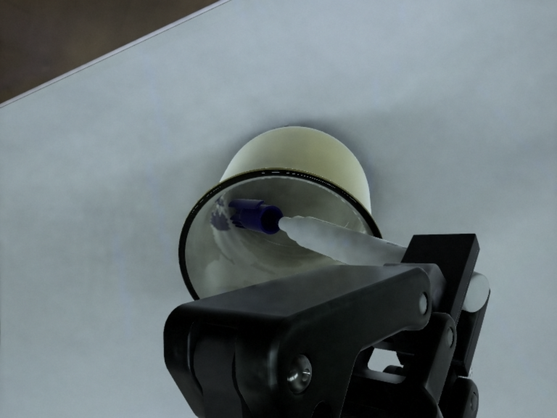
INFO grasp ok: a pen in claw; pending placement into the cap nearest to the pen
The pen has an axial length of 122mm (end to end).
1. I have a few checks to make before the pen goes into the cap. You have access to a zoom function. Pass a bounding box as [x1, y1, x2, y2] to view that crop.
[230, 170, 330, 270]
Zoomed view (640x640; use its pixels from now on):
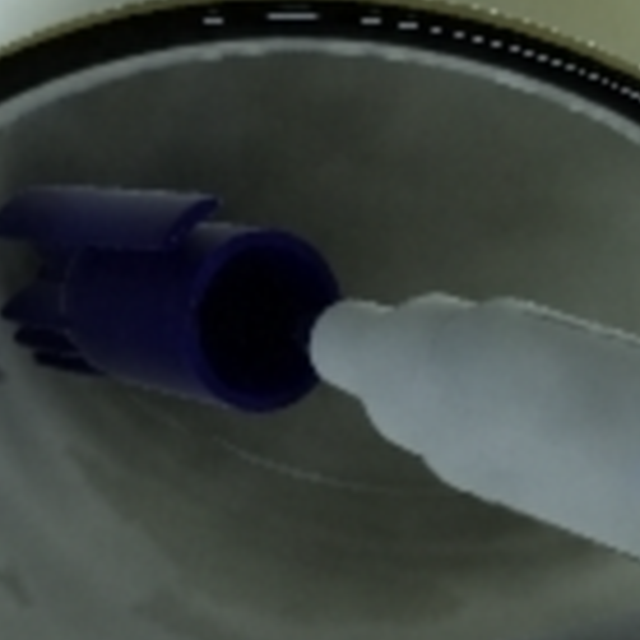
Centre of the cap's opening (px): (265, 321)
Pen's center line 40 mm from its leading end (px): (584, 429)
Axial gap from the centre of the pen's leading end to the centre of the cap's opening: 5 mm
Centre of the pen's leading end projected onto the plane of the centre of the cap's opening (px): (268, 320)
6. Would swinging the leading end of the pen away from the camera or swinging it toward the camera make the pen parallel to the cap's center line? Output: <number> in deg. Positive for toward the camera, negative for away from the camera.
-2
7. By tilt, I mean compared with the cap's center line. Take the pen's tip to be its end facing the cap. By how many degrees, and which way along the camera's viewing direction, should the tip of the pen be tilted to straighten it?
2° away from the camera
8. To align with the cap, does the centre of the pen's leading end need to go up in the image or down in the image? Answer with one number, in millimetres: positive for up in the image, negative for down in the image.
0
